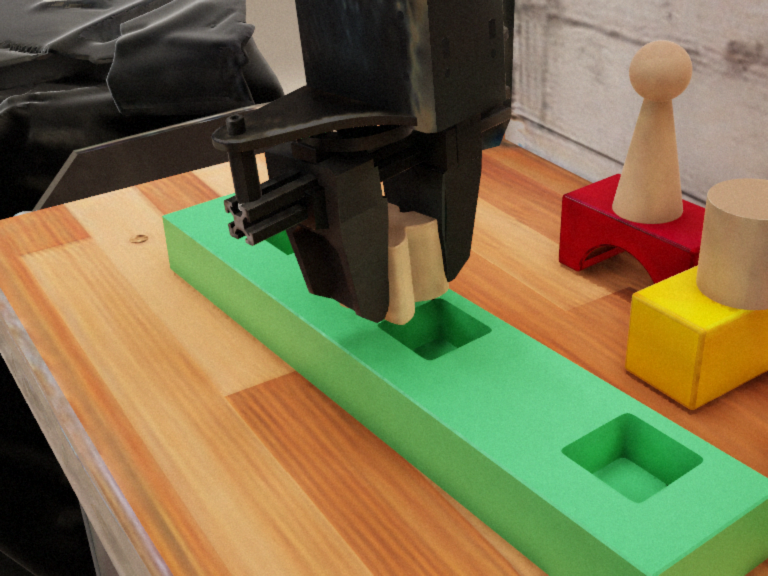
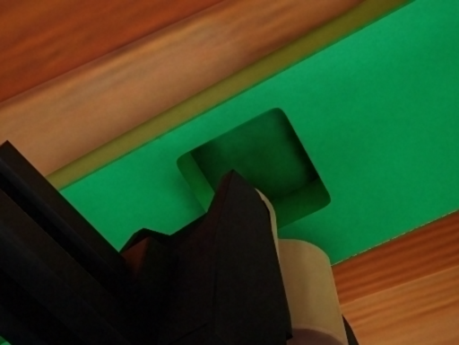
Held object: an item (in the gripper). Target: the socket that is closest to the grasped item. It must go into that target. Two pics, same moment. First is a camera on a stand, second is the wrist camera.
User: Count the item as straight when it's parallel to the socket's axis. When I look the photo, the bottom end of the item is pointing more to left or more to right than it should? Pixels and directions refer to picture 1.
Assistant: right
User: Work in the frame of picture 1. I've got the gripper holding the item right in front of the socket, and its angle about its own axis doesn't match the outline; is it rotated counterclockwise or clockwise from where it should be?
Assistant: It's rotated 14° counterclockwise from where it should be.
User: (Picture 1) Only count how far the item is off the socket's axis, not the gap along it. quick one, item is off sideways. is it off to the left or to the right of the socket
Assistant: to the left
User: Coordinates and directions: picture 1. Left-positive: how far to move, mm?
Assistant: -11.7 mm
